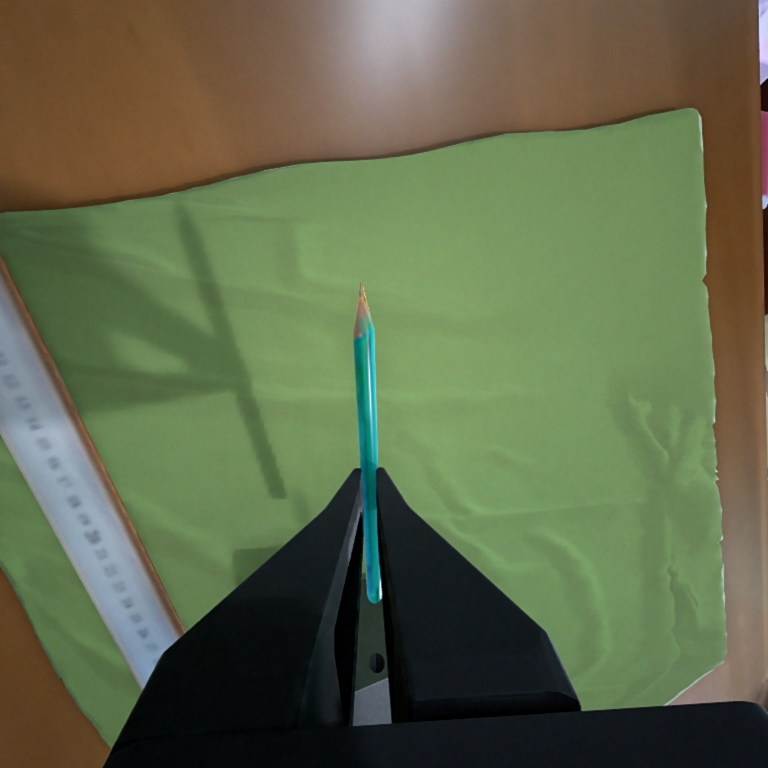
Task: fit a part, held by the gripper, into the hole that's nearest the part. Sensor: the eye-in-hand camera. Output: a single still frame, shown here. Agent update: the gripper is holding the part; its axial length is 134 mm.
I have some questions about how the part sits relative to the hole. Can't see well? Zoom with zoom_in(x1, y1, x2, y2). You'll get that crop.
zoom_in(300, 510, 500, 710)
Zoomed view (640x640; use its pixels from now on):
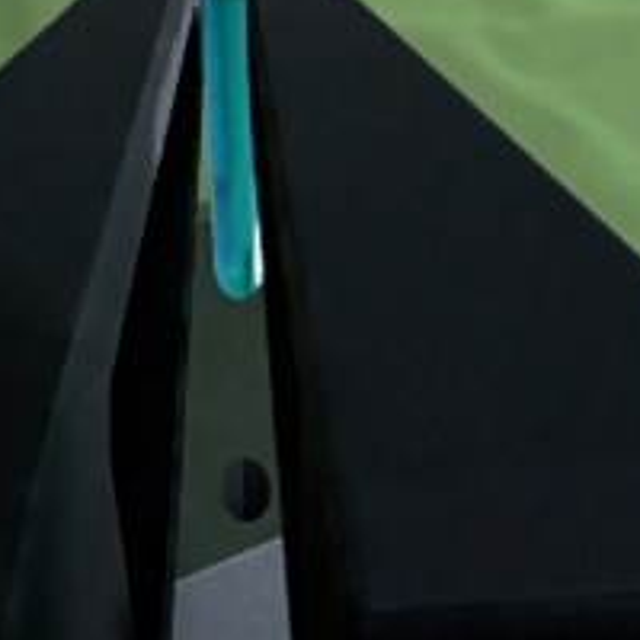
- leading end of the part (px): (238, 275)
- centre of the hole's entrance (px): (245, 488)
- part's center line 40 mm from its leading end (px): (229, 59)
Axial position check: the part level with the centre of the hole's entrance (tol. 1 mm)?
no
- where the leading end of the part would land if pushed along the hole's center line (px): (243, 475)
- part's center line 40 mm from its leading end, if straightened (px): (231, 10)
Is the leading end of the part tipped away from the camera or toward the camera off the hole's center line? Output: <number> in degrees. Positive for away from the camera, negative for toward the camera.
13
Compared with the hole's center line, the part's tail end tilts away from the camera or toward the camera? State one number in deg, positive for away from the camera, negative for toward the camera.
-13
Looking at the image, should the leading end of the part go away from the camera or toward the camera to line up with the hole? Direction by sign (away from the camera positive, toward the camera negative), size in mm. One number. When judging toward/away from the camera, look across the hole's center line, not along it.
-1.8
